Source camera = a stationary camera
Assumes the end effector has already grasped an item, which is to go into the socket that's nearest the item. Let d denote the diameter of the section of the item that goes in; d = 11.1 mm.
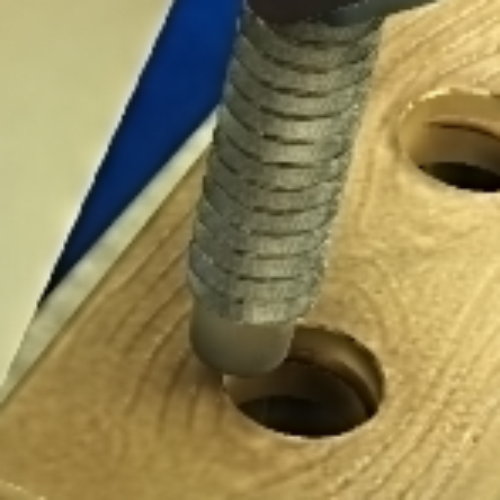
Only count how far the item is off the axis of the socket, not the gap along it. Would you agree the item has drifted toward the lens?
Yes
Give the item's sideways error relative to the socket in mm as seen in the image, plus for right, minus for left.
-6 mm
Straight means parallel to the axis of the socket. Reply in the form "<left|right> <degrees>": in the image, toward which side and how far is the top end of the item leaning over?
right 2.2
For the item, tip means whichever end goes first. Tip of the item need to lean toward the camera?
No
